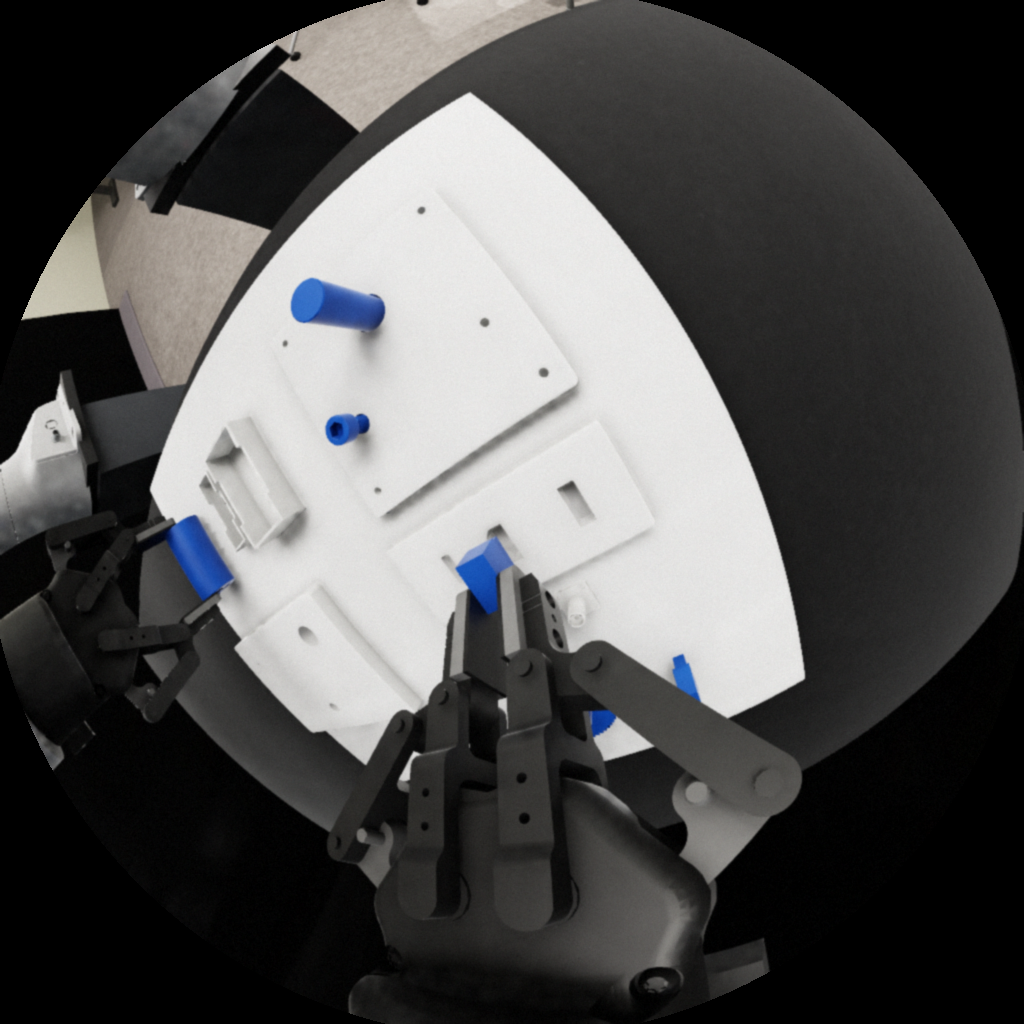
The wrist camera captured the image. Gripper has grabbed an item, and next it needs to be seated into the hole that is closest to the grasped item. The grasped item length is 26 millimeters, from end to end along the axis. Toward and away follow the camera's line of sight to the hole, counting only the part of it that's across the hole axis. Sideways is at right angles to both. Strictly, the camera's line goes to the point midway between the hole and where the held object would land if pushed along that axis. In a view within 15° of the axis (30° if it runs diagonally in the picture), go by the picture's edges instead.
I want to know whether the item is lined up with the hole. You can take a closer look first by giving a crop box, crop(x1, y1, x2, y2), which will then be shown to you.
crop(460, 500, 580, 620)
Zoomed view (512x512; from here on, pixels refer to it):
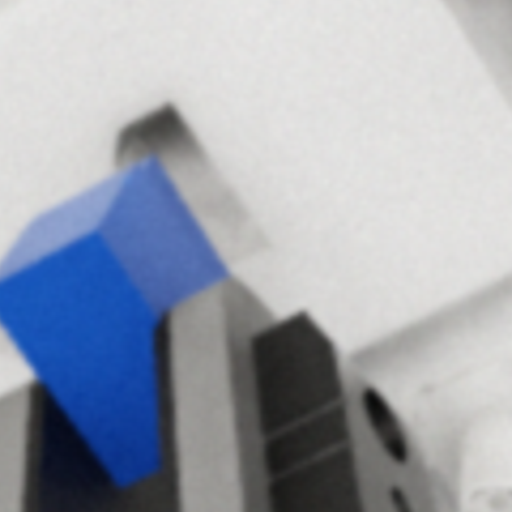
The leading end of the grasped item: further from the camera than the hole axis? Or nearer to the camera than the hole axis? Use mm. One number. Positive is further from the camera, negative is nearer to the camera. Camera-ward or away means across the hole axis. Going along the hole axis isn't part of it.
0.6
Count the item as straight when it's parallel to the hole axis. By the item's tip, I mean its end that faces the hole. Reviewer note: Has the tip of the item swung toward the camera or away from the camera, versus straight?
The tip has swung 5° away from the camera.
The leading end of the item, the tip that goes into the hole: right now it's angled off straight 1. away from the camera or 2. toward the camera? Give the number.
1
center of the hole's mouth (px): (182, 197)
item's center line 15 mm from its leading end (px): (134, 307)
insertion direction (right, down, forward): [0.17, -0.34, 0.92]
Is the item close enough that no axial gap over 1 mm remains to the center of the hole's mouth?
no
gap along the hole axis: 8.7 mm
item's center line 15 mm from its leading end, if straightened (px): (130, 319)
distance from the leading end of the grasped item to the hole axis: 0.7 mm
